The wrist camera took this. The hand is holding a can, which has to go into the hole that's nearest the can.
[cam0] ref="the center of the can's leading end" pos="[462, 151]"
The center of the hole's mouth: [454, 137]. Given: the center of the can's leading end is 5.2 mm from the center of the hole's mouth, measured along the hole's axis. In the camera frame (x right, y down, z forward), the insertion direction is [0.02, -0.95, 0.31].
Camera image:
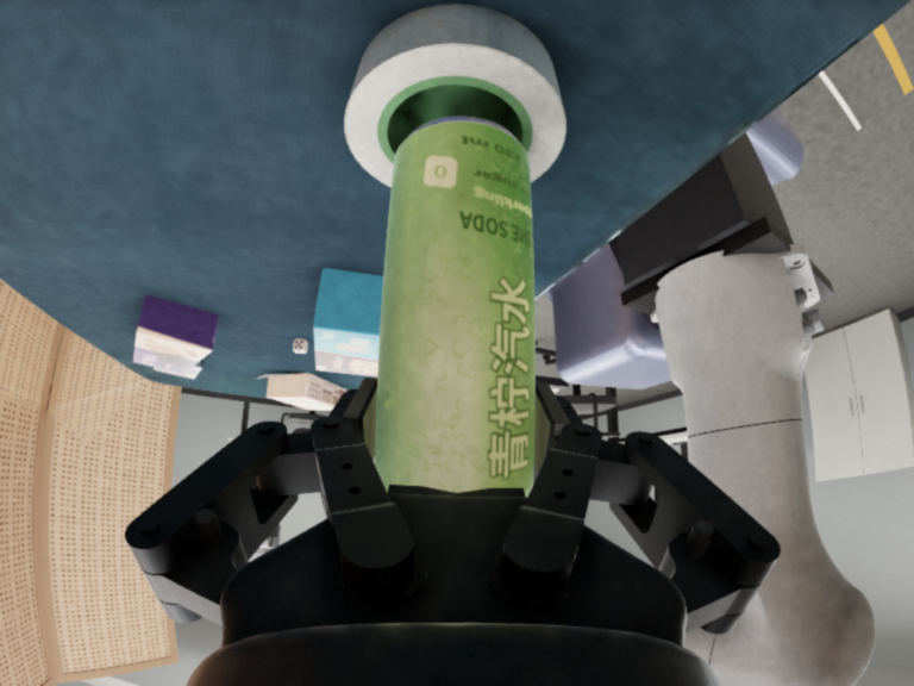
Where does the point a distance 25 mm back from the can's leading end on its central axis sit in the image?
[460, 201]

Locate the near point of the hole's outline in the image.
[455, 84]

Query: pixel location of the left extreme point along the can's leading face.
[403, 151]

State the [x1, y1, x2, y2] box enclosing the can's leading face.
[403, 114, 520, 181]

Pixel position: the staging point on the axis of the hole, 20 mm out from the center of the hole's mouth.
[453, 170]

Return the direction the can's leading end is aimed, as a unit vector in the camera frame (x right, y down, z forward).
[0.02, -0.99, 0.16]

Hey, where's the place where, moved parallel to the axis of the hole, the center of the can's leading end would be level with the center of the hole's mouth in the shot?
[462, 143]

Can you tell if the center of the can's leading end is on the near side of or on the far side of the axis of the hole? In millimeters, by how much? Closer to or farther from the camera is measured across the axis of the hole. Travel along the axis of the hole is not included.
4 mm to the far side

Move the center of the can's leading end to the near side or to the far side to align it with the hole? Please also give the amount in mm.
4 mm to the near side

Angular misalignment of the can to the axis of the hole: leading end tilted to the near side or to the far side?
near side

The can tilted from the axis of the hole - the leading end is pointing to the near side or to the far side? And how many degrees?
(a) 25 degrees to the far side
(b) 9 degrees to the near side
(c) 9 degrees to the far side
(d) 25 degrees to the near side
b

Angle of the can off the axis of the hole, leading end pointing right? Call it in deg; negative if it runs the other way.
0
